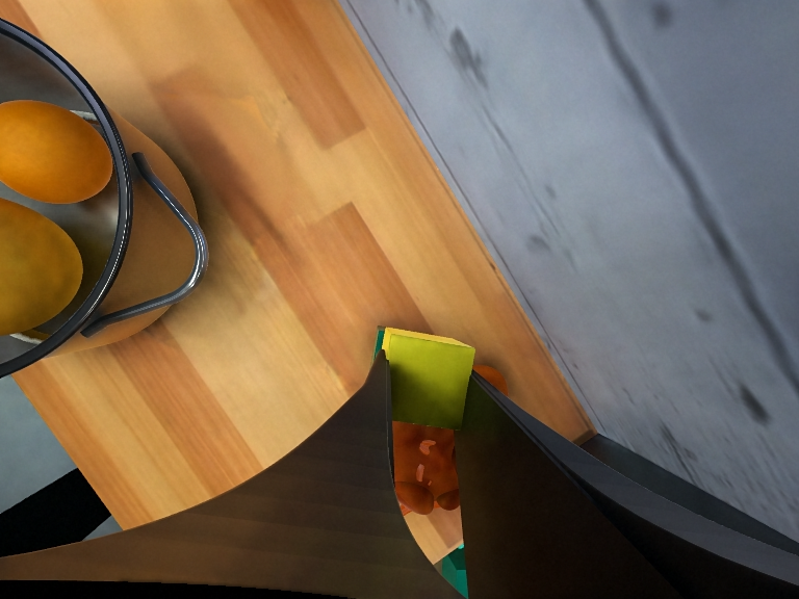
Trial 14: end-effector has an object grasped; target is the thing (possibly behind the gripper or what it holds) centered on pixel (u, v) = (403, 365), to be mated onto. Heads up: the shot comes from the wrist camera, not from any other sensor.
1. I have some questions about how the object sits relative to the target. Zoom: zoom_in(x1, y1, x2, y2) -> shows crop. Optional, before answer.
zoom_in(330, 300, 470, 440)
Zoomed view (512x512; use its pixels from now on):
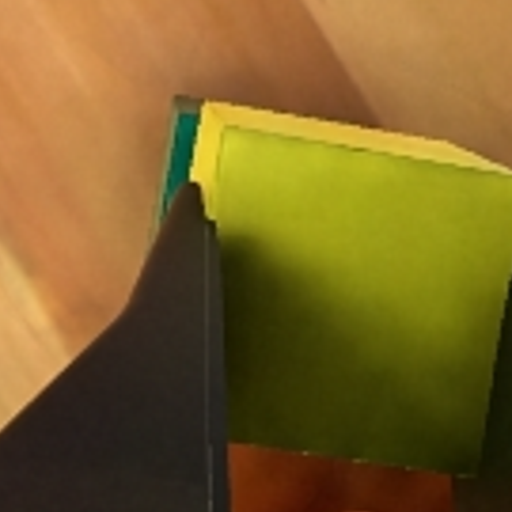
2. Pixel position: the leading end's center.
(306, 242)
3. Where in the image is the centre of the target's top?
(269, 240)
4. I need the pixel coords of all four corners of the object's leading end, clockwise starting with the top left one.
(203, 99), (450, 142), (408, 382), (158, 344)
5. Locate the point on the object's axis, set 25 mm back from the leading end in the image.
(345, 294)
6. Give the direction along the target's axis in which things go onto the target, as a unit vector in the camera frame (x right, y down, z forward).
[-0.10, -0.01, 1.00]
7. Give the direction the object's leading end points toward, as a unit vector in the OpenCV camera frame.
[-0.10, 0.00, 0.99]
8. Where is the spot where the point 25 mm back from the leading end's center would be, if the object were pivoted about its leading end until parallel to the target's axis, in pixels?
(343, 296)
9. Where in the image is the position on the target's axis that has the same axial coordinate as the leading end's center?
(288, 275)
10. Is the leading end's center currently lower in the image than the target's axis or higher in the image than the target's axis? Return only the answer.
Higher
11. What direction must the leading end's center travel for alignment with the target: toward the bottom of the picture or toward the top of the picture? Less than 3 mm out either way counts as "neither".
Down
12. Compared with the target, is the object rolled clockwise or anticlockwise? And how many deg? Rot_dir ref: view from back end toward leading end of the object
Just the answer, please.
Clockwise, 0.7°
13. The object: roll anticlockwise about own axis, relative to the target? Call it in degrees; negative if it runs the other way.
-0.7
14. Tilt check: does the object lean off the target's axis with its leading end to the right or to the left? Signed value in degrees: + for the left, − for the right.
0.5
